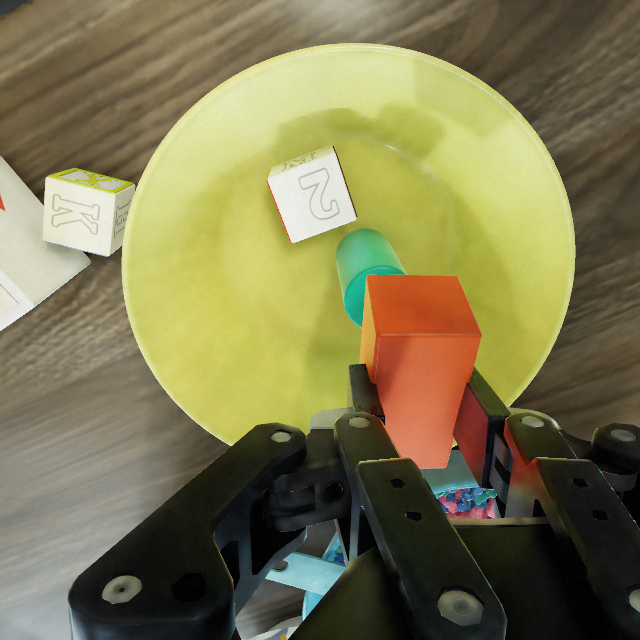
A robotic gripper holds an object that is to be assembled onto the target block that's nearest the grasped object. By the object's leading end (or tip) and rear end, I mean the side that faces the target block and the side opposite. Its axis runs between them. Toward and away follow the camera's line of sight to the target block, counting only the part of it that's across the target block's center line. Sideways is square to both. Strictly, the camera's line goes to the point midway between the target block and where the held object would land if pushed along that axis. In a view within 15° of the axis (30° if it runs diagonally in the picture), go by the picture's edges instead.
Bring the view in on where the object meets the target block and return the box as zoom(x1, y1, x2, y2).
zoom(250, 160, 540, 450)
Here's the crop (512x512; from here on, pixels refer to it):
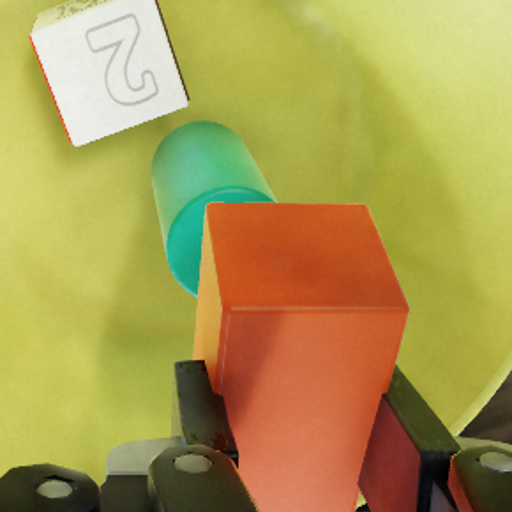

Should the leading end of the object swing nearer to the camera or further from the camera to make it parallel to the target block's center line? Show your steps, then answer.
Leading end at [267, 327]
20 mm back along its center line: [283, 401]
If it were straight, that would be at [287, 377]
The difference has a component of 23.2 px further from the camera
At about 4.85 px/mm, that's 23.2 / 4.85 = 4.8 mm
Its rear end leans asin(4.8 / 20) = 14° that way, so its leading end points nearer to the camera
So: Further

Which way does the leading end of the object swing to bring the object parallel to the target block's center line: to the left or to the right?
Left

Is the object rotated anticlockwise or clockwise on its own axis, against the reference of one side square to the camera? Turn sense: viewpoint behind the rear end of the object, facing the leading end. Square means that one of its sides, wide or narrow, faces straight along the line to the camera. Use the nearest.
Clockwise

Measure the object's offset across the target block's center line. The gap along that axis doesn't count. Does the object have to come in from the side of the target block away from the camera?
Yes

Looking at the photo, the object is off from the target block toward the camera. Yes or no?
No
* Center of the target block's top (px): [229, 247]
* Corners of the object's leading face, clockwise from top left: [205, 199], [368, 199], [318, 431], [185, 431]
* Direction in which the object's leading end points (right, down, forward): [-0.02, -0.62, 0.78]
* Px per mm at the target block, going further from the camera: 4.1
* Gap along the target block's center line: 31.3 mm
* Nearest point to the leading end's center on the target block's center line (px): [251, 306]
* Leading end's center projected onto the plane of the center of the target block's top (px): [244, 266]
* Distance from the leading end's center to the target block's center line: 5.8 mm
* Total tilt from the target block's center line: 15 degrees
